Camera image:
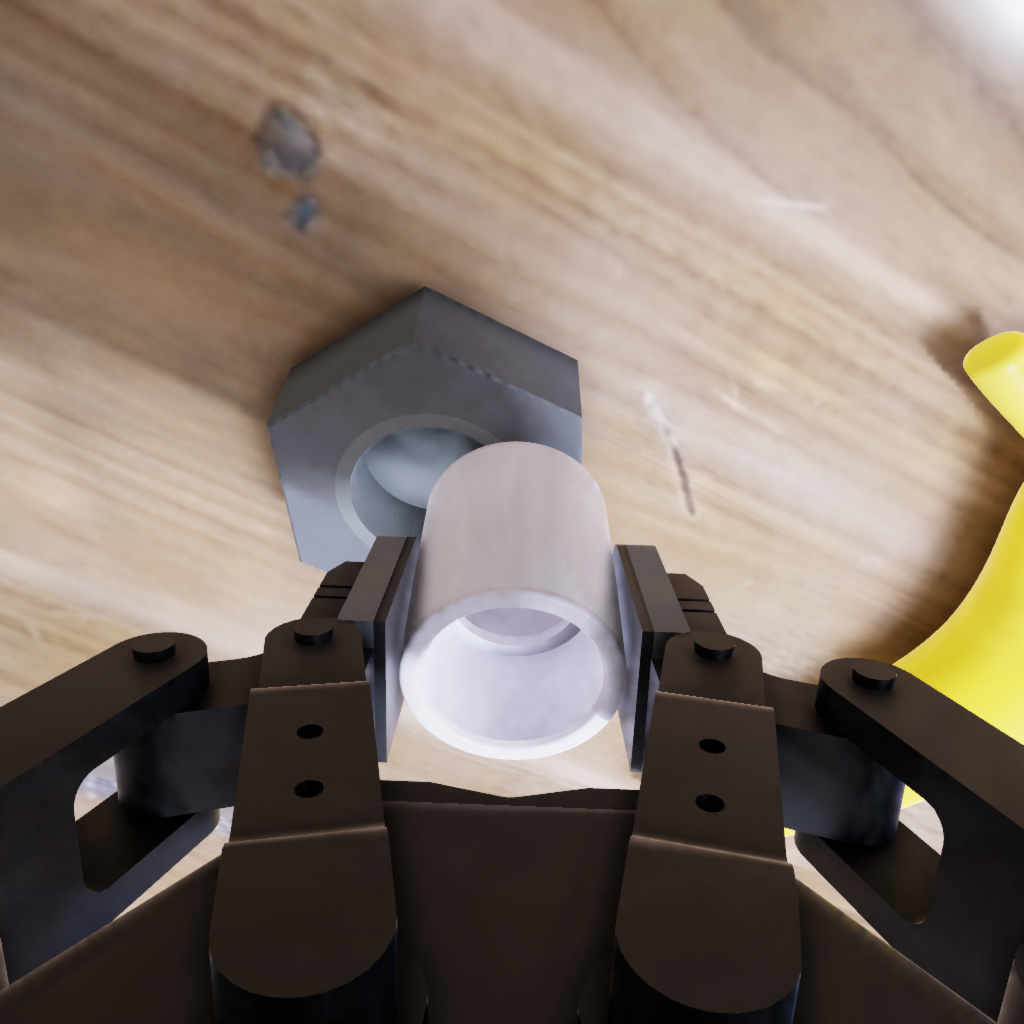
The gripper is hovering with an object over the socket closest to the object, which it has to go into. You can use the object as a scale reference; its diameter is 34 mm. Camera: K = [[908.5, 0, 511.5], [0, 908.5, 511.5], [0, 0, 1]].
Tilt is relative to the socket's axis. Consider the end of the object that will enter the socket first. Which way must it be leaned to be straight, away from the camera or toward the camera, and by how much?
Toward the camera, 5°
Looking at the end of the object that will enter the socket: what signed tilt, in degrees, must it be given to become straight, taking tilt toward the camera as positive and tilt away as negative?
5°
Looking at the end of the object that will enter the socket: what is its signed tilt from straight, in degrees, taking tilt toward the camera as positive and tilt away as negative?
-5°
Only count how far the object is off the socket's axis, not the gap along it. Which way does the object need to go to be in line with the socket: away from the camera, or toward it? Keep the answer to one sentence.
It needs to go away from the camera.
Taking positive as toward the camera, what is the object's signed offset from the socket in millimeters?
+12.8 mm
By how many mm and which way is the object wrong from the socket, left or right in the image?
17.4 mm right
